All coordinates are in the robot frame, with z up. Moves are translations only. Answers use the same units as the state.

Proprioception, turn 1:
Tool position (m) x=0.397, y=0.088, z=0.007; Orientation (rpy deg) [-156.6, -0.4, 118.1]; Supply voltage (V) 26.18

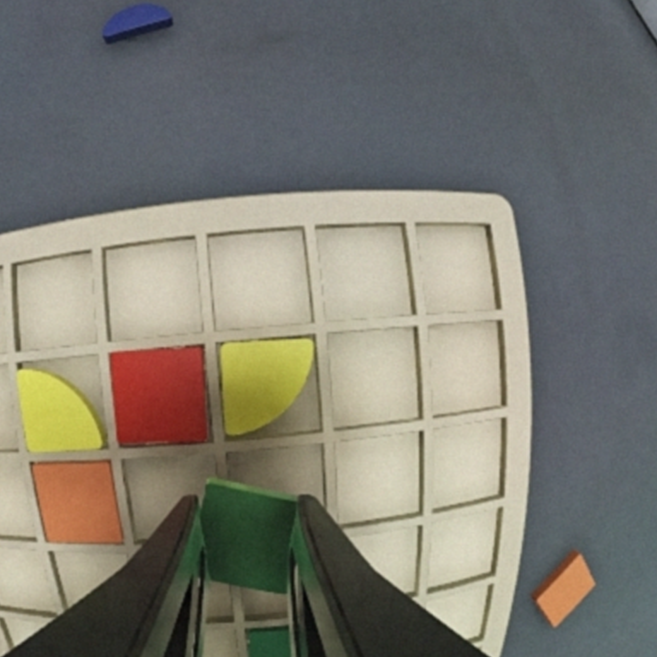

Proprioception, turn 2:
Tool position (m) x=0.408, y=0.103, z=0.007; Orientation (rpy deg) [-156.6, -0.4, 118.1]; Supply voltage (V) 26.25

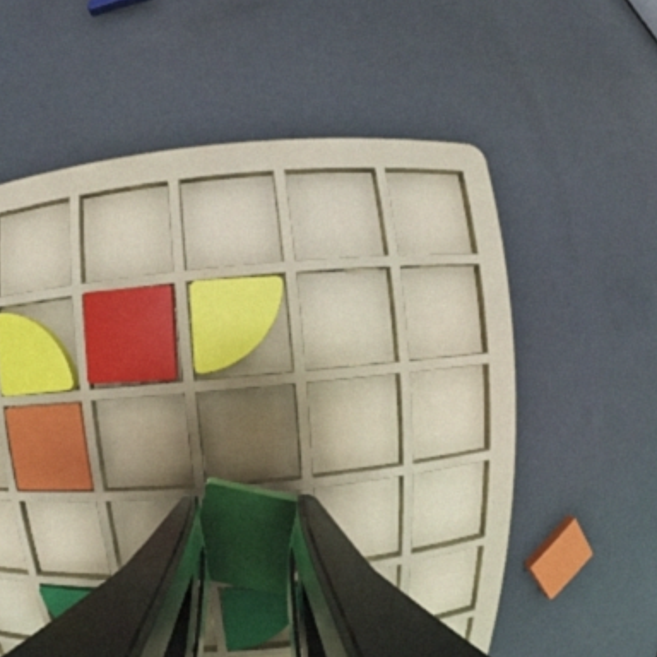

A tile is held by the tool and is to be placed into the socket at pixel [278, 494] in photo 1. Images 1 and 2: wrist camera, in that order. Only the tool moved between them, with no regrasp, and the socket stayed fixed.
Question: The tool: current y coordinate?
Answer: 0.103 m
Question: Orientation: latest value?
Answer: [-156.6, -0.4, 118.1]
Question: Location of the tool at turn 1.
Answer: x=0.397, y=0.088, z=0.007
